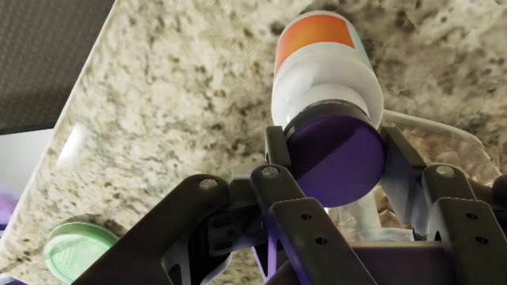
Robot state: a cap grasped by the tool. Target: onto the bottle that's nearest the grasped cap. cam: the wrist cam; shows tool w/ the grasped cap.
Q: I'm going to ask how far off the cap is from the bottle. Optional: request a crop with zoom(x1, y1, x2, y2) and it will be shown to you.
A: zoom(220, 30, 390, 200)
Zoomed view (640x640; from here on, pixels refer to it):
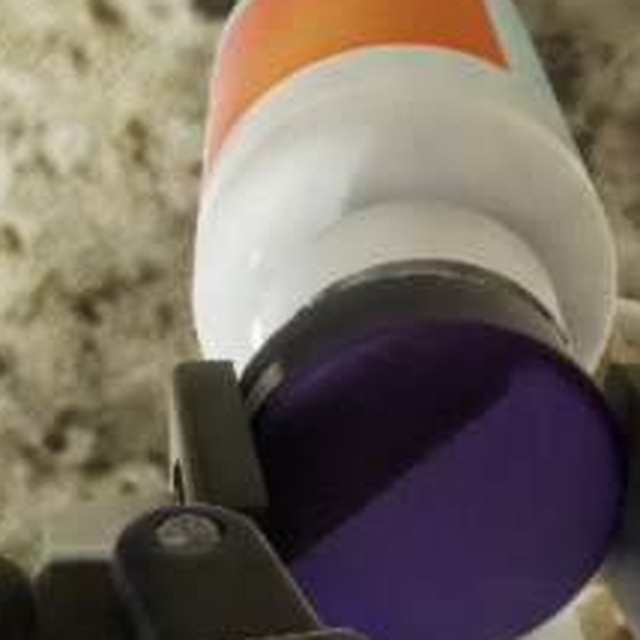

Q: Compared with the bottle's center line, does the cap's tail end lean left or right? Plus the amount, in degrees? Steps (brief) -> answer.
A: Leading end at (402, 443)
10 mm back along its center line: (422, 489)
If it were straight, that would be at (408, 495)
The difference has a component of 14.7 px right
At about 9.96 px/mm, that's 14.7 / 9.96 = 1.5 mm
Its tail end leans asin(1.5 / 10) = 9° that way, so its leading end points left
Answer: right, 9°

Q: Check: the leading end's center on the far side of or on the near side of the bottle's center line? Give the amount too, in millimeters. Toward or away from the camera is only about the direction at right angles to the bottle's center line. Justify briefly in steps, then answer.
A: Leading end at (402, 443), bottle at (417, 400)
Gap along the axis ≈ 4.0 mm
Pushed straight on, it lands at (400, 424)
Its miss has a component of 21.6 px to the far side
Scale that way ≈ 7.81 px/mm
Offset = 21.6 / 7.81 = 2.8 mm
Answer: far side, 2.8 mm

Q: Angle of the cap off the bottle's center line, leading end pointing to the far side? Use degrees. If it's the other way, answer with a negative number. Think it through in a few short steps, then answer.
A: Leading end at (402, 443)
10 mm back along its center line: (422, 489)
If it were straight, that would be at (408, 495)
The difference has a component of 3.7 px to the near side
At about 8.1 px/mm, that's 3.7 / 8.1 = 0.5 mm
Its tail end leans asin(0.5 / 10) = 3° that way, so its leading end points to the far side
Answer: 3
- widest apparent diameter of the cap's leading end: 376 px
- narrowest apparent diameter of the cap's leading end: 318 px
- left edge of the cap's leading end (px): (219, 479)
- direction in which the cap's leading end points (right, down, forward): [-0.05, -0.46, 0.89]
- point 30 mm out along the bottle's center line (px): (440, 565)
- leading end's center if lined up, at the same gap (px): (419, 419)
